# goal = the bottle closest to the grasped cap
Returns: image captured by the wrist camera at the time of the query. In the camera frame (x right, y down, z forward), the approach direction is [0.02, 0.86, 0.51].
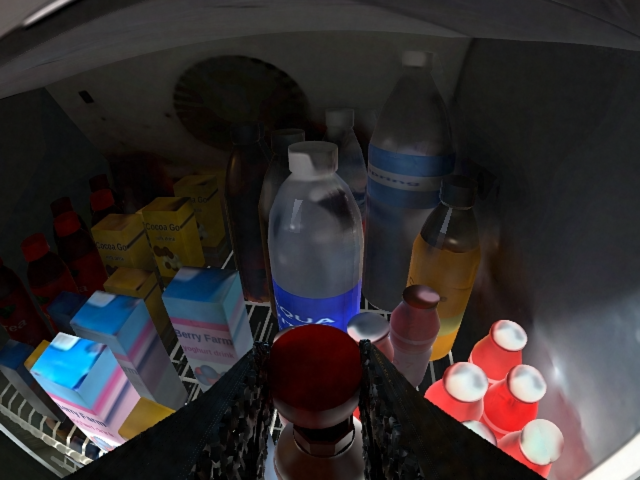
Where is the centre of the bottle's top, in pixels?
(323, 418)
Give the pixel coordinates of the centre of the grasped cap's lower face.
(316, 384)
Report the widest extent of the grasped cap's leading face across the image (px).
94 px
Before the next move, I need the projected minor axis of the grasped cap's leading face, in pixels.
84 px
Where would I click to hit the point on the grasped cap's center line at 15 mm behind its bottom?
(314, 364)
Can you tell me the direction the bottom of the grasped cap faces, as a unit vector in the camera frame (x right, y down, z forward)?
[0.01, 0.74, 0.68]
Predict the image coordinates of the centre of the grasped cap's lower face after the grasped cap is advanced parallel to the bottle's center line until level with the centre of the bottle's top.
(317, 422)
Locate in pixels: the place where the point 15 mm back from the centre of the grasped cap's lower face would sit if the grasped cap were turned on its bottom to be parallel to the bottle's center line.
(314, 356)
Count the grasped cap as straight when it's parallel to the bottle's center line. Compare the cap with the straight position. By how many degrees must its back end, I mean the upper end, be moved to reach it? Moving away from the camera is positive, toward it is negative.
+12°
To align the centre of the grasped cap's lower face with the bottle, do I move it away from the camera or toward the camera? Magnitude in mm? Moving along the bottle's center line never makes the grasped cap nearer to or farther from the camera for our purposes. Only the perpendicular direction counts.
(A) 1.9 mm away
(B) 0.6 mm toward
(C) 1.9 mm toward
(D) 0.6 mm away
A
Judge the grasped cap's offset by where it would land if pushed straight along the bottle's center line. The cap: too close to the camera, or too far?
Too close
